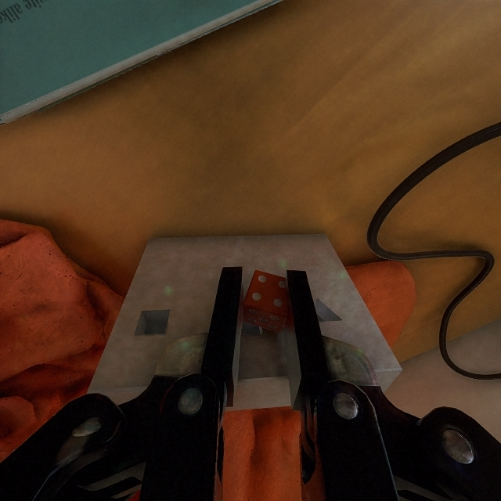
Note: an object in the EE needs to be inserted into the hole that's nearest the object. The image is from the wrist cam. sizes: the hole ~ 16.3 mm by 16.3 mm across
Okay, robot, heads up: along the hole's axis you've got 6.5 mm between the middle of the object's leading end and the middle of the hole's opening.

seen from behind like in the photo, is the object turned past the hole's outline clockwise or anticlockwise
clockwise
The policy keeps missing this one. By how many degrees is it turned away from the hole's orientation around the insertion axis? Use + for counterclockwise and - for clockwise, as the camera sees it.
-21°
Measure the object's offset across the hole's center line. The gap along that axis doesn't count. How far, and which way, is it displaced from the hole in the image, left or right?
10 mm right
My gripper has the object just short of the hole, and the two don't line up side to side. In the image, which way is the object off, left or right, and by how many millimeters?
Right, 10 mm
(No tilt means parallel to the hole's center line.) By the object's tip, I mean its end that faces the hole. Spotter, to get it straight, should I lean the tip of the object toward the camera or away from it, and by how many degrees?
Toward the camera, 13°
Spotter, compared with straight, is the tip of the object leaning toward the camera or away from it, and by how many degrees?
Away from the camera, 13°
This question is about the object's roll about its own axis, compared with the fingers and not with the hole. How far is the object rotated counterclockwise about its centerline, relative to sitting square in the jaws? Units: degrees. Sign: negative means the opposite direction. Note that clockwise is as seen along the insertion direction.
-15
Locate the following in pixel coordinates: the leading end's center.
x=266, y=310
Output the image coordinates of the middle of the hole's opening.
x=240, y=317
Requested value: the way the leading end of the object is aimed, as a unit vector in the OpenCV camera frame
[-0.03, 0.63, 0.78]
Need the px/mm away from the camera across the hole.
2.1
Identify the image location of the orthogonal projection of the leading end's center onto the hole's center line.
x=240, y=306
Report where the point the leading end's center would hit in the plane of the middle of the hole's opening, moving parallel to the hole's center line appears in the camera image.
x=265, y=320
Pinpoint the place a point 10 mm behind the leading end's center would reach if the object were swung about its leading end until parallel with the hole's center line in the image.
x=268, y=292
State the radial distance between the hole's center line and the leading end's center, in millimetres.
10
